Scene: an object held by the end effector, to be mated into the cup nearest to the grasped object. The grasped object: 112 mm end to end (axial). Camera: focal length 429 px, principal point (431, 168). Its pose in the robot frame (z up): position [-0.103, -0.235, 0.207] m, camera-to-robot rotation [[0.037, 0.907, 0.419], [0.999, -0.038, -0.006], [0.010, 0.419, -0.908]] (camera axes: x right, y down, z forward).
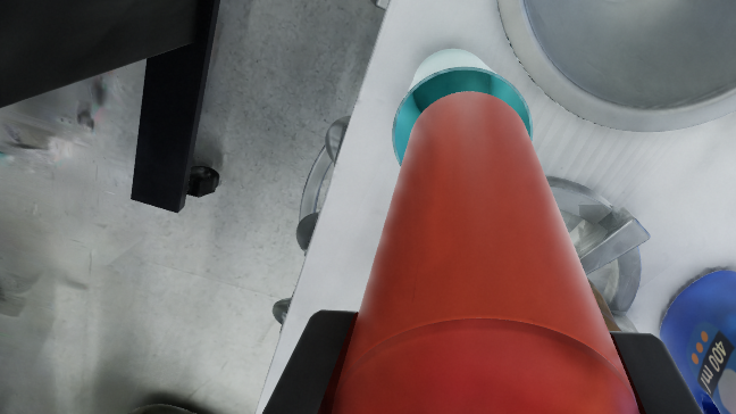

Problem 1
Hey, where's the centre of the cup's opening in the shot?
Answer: (462, 138)

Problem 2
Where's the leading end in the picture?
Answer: (468, 147)

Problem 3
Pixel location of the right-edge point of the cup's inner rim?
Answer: (529, 122)

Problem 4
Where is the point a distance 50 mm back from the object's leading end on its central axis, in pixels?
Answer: (473, 254)

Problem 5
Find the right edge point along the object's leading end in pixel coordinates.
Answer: (527, 135)

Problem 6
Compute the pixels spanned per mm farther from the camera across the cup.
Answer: 2.7

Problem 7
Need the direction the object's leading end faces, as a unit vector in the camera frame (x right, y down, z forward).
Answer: [0.06, -0.44, 0.90]

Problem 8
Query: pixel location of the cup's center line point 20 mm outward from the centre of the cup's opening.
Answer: (467, 161)

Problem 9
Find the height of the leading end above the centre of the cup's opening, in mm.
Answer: 24.2 mm

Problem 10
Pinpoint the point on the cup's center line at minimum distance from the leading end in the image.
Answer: (468, 167)

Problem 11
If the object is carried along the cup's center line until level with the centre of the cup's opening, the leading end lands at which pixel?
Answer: (461, 120)

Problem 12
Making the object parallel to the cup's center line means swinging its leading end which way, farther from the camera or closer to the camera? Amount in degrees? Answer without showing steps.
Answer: 0°

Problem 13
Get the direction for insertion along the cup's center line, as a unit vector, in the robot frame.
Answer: [0.00, 0.00, -1.00]

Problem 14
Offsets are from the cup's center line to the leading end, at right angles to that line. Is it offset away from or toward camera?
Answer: Toward

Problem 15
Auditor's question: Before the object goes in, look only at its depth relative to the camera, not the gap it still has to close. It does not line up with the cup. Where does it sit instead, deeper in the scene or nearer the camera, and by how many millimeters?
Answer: Nearer the camera, 6.1 mm

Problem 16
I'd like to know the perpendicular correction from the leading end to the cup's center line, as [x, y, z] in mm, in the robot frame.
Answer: [6.2, 0.1, 0.0]

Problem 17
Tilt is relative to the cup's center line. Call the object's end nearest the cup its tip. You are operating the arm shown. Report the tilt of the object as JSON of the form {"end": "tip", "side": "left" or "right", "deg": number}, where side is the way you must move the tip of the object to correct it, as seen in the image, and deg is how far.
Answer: {"end": "tip", "side": "left", "deg": 4}

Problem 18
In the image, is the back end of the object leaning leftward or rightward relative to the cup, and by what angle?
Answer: Leftward, 4°

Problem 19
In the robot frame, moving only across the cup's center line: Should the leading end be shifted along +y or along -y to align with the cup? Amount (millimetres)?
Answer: +y, 0.1 mm
